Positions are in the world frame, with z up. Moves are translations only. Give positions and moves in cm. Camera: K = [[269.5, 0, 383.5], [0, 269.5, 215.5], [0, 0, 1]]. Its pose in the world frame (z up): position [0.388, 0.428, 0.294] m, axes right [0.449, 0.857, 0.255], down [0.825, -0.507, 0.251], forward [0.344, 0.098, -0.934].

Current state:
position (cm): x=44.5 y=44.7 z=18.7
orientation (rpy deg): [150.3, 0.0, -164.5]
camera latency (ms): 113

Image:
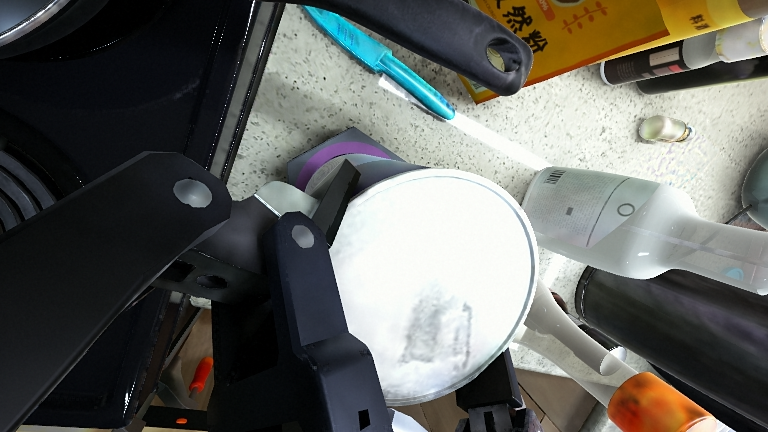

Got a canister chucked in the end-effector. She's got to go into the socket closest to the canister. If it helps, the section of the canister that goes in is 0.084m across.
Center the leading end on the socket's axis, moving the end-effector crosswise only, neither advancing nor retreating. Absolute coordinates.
x=45.0 y=44.9 z=18.7

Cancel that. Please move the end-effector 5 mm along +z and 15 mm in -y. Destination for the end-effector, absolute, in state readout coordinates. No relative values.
x=44.5 y=43.2 z=19.2
